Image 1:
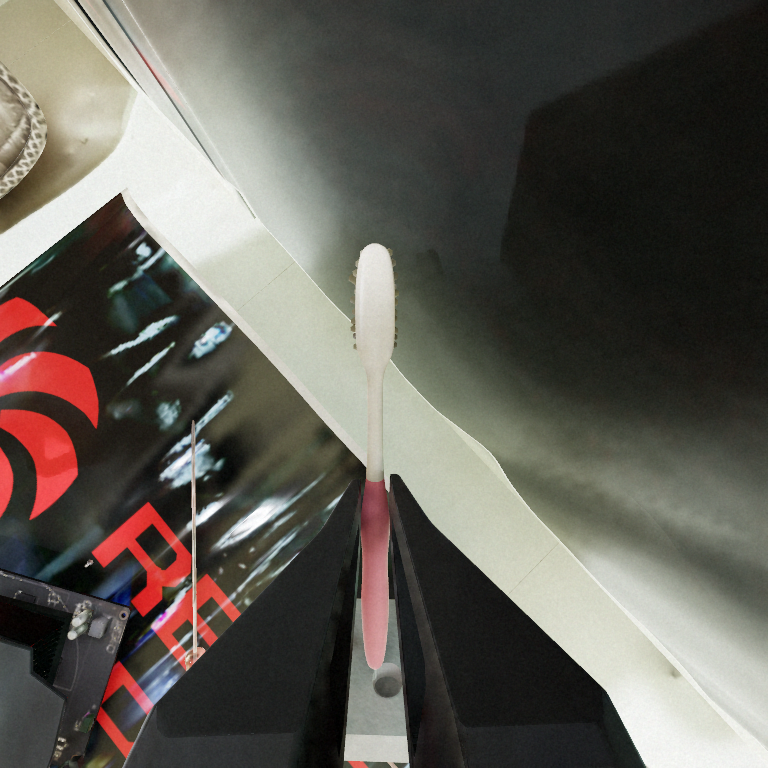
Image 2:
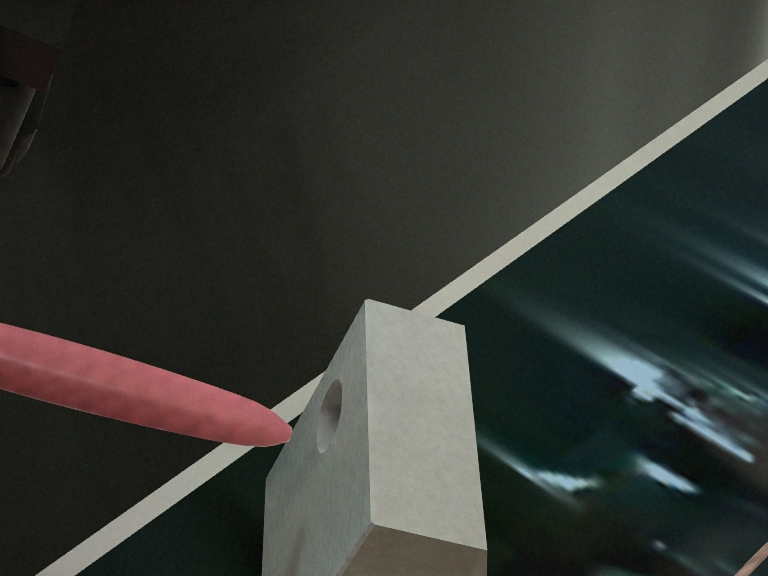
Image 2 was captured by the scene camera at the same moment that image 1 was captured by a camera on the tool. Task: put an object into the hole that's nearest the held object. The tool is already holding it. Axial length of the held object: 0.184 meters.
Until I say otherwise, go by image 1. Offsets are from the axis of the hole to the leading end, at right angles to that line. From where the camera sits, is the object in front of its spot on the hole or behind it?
behind
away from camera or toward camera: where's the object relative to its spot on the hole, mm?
away from camera, 1.4 mm
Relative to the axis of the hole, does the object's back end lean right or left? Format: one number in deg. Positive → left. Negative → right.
-1
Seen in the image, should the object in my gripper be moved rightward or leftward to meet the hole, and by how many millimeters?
Rightward, 5.9 mm
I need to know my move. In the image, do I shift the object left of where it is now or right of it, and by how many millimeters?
Right of it, 5.9 mm
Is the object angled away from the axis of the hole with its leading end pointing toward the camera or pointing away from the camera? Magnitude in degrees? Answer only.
away, 1°
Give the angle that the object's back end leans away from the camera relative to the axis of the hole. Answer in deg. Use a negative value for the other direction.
-1
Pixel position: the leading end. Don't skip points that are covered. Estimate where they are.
[375, 666]
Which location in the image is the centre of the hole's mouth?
[387, 679]
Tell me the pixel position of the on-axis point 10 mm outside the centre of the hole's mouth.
[387, 666]
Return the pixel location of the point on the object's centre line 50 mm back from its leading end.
[374, 595]
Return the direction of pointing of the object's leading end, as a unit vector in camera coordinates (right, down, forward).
[-0.01, 0.94, 0.35]
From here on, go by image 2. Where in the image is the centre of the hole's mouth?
[329, 415]
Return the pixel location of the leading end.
[289, 434]
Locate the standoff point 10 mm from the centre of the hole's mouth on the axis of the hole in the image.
[279, 403]
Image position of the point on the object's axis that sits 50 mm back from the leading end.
[22, 362]
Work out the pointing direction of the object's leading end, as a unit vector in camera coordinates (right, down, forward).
[0.92, 0.28, 0.29]
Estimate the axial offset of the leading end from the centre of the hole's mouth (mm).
7.4 mm
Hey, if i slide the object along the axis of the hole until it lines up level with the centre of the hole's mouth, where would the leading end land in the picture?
[327, 443]
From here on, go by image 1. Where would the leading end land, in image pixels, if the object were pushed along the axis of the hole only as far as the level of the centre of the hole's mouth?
[375, 675]
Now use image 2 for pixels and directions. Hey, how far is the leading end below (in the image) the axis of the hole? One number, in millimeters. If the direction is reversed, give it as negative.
5.1
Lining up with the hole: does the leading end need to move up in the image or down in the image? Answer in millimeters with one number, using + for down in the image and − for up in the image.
-5.1
